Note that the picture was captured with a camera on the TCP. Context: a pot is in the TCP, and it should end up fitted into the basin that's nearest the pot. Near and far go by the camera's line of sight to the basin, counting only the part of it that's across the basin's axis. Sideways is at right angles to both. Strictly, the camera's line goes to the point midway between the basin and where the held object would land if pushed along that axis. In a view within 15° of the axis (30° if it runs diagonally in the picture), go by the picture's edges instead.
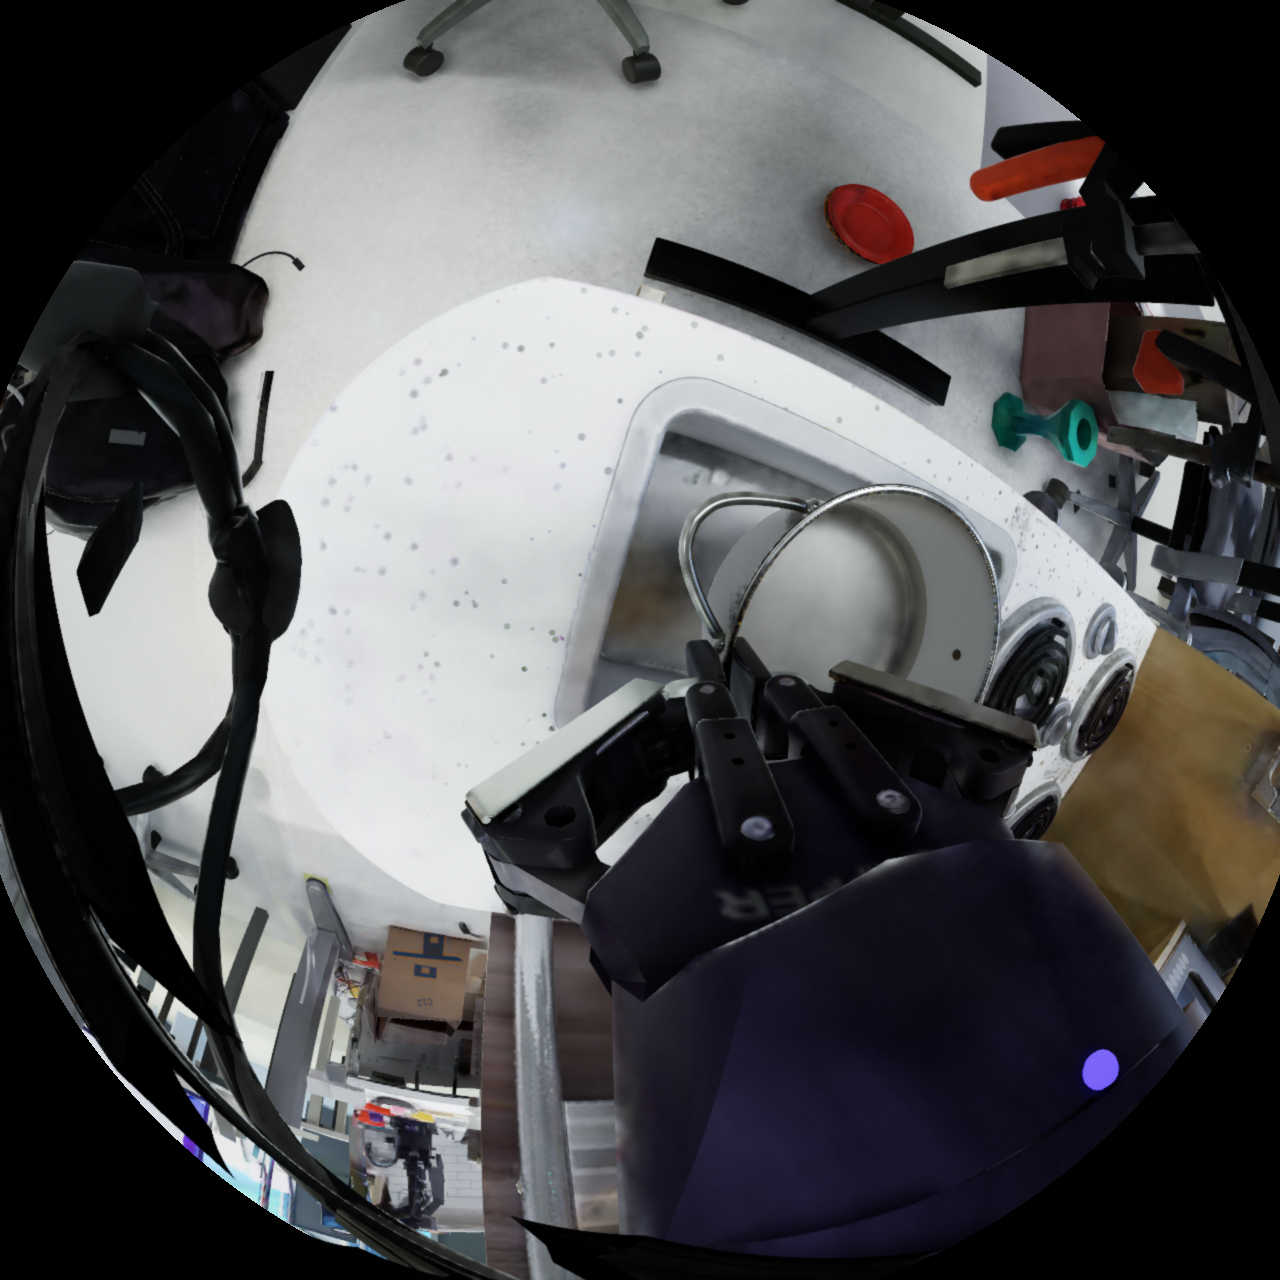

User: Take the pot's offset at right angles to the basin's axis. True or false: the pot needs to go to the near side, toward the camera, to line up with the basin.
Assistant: False
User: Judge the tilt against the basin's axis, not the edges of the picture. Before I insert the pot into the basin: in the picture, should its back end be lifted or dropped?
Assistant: Dropped
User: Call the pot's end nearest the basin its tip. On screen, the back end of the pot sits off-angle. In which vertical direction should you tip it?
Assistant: Down
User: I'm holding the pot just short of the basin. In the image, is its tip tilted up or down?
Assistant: Down
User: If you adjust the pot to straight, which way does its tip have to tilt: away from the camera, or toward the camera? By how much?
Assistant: Toward the camera, 6 degrees
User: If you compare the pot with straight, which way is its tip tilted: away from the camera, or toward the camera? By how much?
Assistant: Away from the camera, 6 degrees
